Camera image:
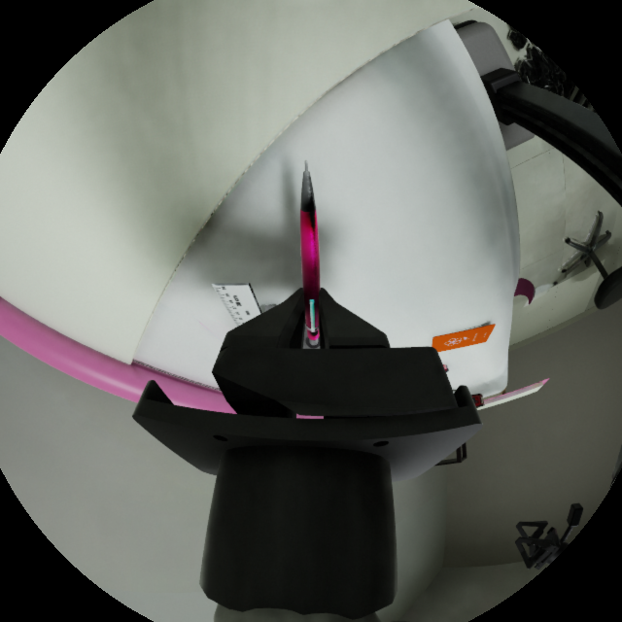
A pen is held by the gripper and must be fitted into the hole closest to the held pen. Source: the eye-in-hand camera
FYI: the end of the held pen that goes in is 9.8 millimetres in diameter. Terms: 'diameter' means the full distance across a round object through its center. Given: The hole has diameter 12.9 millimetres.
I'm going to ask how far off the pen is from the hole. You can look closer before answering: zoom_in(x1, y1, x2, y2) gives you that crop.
zoom_in(270, 290, 370, 390)
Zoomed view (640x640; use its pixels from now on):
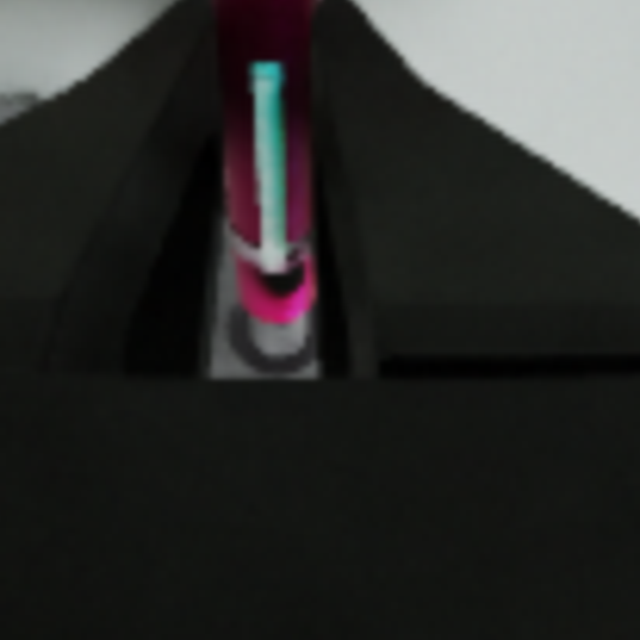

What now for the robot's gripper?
Tilt the pen's rear end 9° to the right and 4° further from the camera, pivoting on its leading end. Shift the pen 1.4 mm further from the camera. Then slide it straight in.

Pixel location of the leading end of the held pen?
(278, 333)

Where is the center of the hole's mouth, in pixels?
(275, 330)

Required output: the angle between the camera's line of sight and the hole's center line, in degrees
27°

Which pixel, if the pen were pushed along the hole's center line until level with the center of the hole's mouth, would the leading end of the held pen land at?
(276, 340)

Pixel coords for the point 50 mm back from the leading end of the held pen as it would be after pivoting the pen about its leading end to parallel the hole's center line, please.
(354, 125)

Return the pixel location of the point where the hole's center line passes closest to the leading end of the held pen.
(278, 323)

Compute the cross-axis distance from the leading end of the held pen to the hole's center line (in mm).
1.5 mm
